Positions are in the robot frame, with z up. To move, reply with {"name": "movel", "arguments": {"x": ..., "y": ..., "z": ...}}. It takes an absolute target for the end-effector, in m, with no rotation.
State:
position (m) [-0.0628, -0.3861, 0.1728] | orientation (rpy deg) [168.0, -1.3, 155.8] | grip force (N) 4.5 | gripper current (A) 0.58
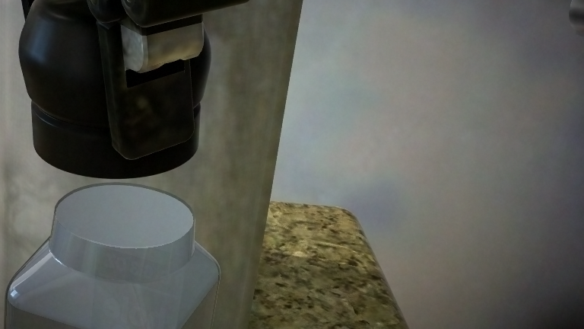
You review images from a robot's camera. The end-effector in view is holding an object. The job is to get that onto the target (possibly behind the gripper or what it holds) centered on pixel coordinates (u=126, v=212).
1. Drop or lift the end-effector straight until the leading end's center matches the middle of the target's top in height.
{"name": "movel", "arguments": {"x": -0.0628, "y": -0.3861, "z": 0.1506}}
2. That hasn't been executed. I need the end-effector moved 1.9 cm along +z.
{"name": "movel", "arguments": {"x": -0.0628, "y": -0.3861, "z": 0.1918}}
